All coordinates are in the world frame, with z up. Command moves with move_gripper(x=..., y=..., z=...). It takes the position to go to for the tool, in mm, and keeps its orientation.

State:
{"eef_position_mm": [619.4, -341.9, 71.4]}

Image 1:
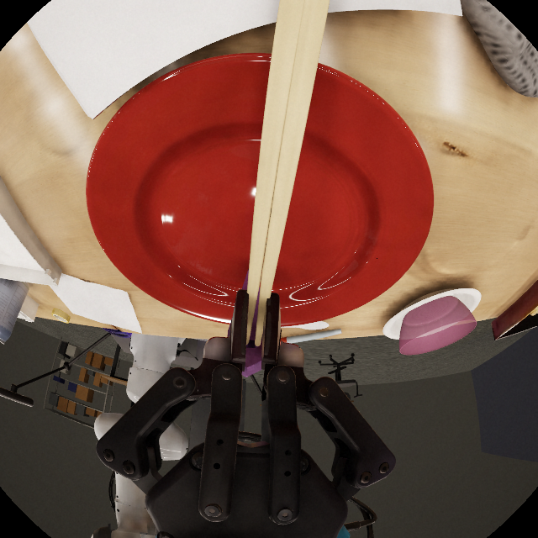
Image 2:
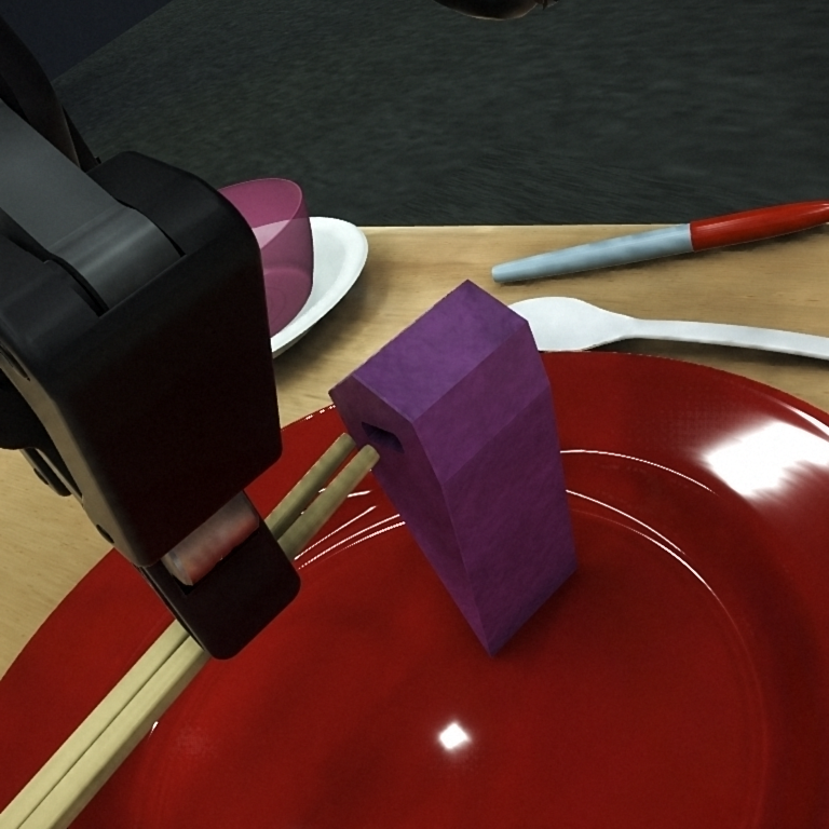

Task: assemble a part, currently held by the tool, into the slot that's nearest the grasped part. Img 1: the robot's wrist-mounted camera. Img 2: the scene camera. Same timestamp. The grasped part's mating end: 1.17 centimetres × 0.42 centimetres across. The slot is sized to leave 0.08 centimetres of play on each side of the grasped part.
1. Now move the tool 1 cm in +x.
move_gripper(x=629.4, y=-341.9, z=71.4)
